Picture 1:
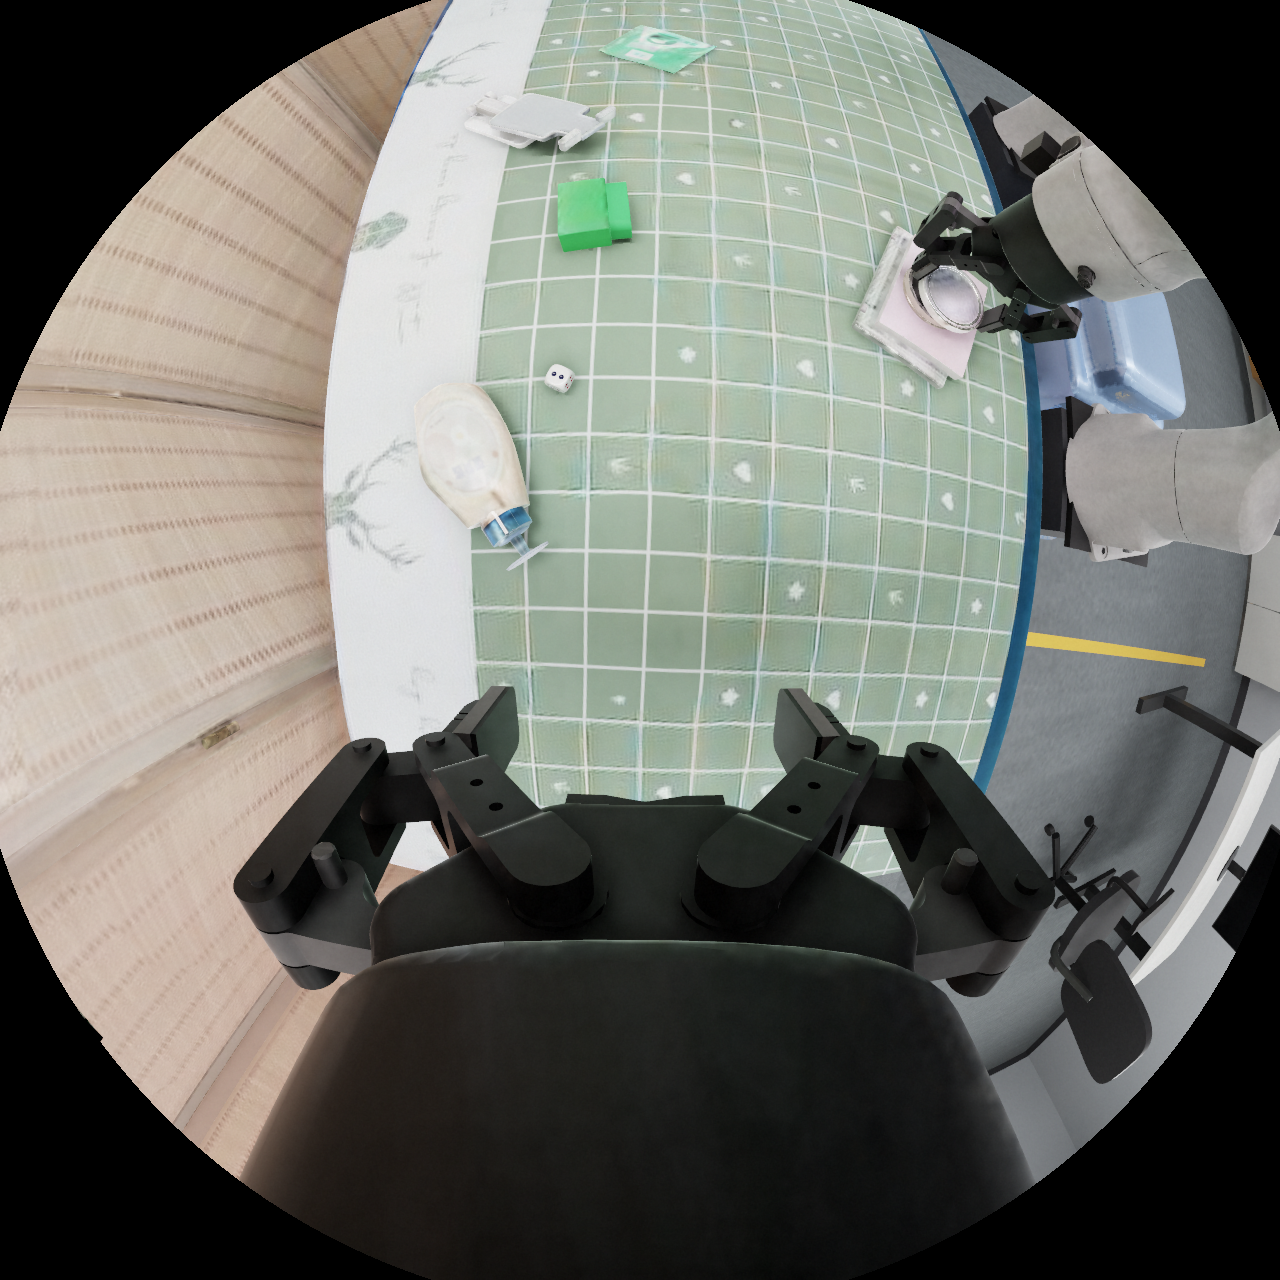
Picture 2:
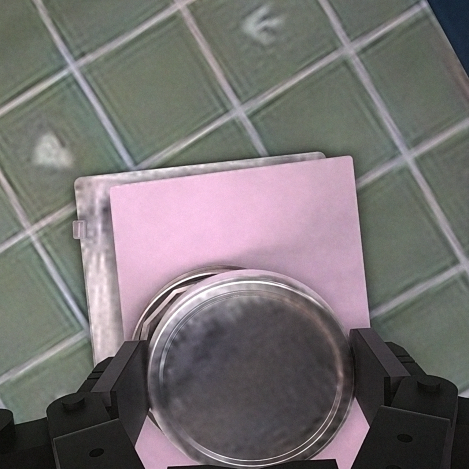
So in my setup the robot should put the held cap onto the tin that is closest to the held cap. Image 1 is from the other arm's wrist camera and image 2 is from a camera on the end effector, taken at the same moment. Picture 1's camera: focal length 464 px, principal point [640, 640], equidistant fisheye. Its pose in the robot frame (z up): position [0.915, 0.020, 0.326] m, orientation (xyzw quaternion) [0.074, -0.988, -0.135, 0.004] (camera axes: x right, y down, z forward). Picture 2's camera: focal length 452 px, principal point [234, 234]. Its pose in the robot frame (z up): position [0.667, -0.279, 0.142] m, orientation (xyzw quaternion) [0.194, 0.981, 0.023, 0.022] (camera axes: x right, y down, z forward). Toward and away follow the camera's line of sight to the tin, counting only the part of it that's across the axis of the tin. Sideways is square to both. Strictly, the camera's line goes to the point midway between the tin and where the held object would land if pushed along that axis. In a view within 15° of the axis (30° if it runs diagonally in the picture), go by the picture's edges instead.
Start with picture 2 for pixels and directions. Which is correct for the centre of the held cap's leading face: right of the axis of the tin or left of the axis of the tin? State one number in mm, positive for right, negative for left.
10

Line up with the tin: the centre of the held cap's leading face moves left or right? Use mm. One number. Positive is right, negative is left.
-10

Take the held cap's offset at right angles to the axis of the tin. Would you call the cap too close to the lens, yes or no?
Yes

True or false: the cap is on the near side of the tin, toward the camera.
True

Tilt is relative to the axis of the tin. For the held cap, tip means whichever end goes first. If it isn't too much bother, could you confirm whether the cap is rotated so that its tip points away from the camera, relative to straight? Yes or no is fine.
No

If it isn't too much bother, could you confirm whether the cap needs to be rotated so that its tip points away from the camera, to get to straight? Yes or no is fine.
Yes
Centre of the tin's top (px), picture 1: [939, 293]
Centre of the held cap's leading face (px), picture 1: [949, 298]
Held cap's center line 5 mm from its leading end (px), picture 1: [952, 297]
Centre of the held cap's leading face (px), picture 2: [249, 368]
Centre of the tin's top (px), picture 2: [221, 364]
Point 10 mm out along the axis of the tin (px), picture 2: [219, 375]
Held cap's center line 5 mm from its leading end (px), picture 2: [250, 374]
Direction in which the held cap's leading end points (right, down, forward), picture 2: [0.02, -0.13, 0.99]
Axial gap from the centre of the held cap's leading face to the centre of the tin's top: 4 mm
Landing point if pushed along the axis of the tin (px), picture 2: [249, 363]
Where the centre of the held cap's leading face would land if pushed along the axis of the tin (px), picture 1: [947, 300]

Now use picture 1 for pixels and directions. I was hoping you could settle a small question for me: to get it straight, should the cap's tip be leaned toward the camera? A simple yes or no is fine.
Yes
